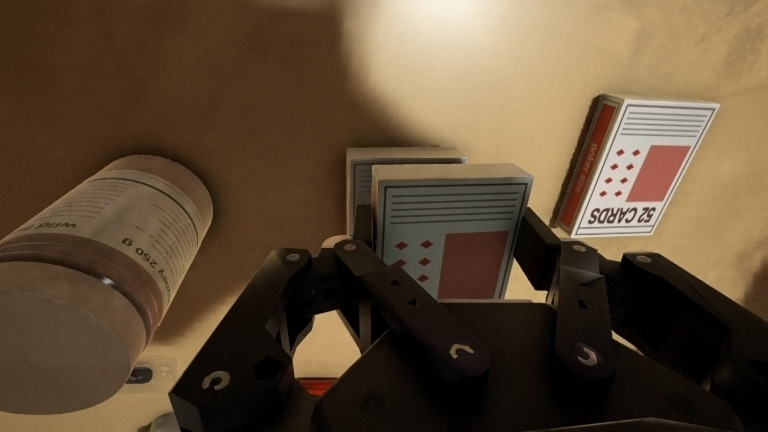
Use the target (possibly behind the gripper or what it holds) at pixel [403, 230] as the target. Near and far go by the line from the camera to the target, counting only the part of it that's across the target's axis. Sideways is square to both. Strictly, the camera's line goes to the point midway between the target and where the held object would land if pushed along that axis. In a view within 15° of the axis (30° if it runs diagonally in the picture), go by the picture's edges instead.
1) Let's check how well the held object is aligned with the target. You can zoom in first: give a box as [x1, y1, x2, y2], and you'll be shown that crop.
[240, 40, 610, 410]
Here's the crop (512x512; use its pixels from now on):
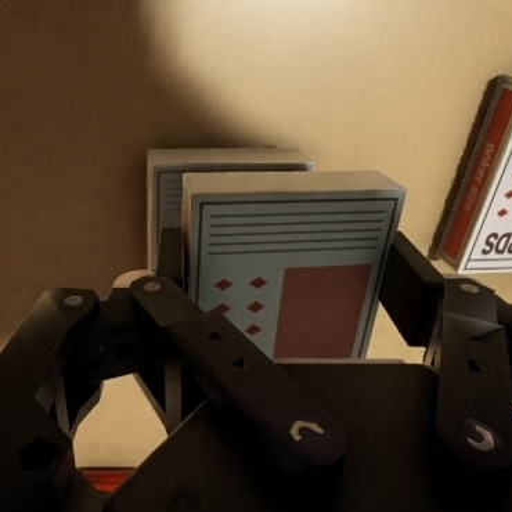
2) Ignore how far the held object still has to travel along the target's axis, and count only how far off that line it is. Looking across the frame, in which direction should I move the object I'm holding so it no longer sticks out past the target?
To the left.
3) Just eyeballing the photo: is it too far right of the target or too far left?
It's too far right.
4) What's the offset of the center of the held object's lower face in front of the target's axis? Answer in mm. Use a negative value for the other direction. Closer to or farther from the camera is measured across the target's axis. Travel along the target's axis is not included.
5
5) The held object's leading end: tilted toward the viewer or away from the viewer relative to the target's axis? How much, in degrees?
Away, 2.6 degrees
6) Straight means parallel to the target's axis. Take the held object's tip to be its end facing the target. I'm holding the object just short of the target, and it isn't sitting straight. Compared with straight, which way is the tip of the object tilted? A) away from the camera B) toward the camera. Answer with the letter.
A
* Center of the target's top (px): (226, 262)
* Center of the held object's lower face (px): (269, 290)
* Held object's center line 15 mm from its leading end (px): (282, 314)
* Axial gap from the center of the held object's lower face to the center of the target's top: 35 mm
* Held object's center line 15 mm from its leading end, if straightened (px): (282, 316)
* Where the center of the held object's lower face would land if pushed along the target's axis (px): (245, 242)
